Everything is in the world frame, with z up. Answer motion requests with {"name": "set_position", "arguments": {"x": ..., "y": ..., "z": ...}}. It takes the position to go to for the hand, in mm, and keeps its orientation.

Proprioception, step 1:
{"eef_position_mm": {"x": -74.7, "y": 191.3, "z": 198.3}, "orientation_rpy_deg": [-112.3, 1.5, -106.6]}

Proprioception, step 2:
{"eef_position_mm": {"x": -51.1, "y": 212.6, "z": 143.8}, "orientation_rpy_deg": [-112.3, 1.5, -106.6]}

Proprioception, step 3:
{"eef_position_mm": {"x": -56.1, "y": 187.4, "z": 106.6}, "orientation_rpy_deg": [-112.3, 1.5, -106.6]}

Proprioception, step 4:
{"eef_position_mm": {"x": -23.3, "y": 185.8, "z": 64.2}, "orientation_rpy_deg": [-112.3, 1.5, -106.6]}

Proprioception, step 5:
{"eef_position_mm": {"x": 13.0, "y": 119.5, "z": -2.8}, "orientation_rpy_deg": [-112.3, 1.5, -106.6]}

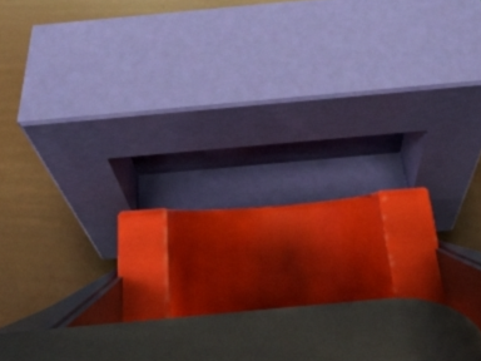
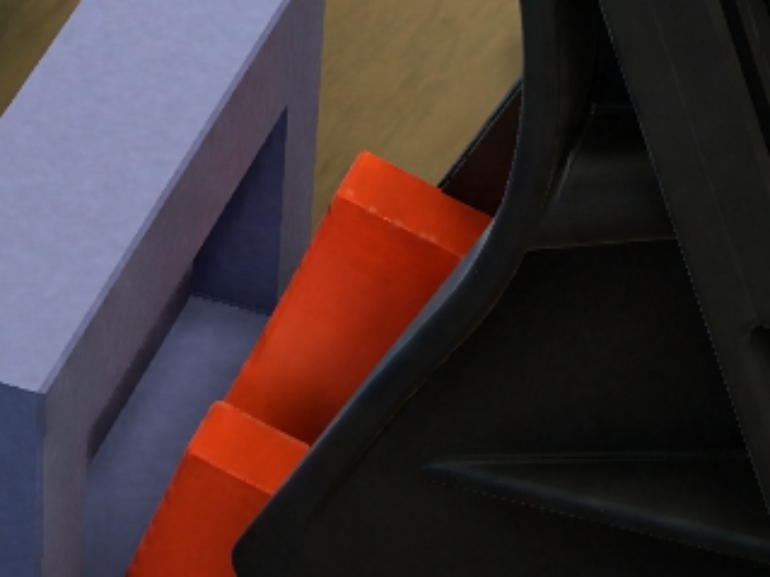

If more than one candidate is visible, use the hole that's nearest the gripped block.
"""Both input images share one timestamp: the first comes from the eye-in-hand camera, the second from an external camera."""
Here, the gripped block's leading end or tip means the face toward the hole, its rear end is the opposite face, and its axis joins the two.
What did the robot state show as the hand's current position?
{"x": 13.0, "y": 119.5, "z": -2.8}

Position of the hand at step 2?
{"x": -51.1, "y": 212.6, "z": 143.8}
